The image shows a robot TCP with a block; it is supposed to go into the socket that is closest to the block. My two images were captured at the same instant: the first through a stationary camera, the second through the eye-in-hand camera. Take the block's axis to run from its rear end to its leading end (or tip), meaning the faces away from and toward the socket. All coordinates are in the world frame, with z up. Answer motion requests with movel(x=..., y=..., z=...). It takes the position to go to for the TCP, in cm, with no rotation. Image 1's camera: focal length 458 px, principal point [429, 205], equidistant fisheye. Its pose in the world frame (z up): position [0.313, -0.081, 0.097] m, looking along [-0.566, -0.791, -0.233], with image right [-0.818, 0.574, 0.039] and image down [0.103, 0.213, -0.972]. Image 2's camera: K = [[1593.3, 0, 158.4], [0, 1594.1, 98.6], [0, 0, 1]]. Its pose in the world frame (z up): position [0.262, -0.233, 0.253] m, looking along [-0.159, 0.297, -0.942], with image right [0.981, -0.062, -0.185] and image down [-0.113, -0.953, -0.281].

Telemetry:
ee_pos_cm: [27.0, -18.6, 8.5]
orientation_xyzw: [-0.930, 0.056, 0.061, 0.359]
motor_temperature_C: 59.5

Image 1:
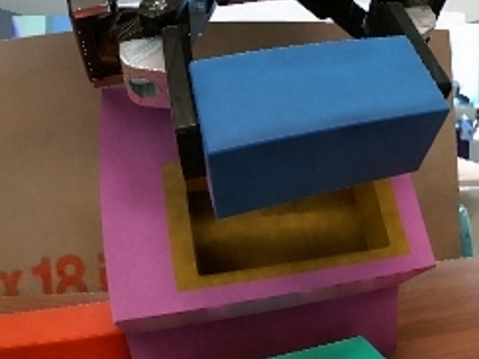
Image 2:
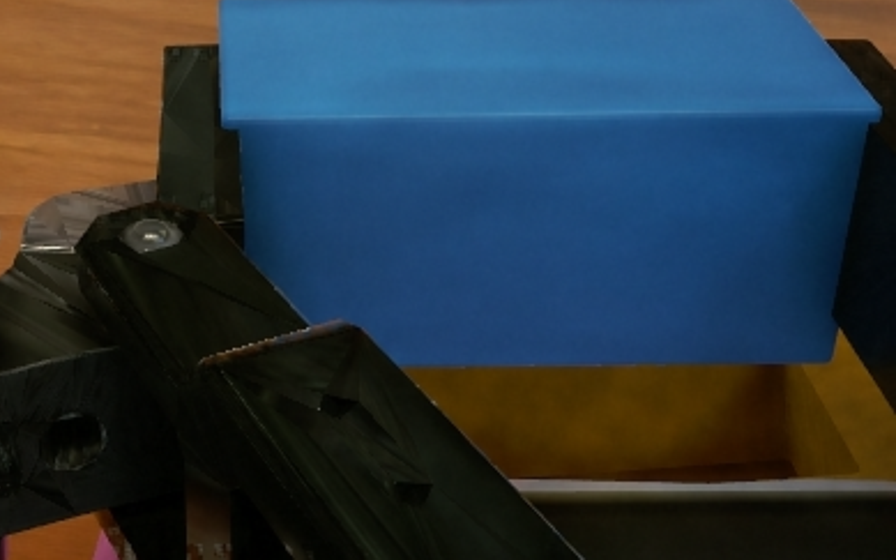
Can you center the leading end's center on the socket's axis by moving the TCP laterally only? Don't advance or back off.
movel(x=27.2, y=-18.1, z=7.7)
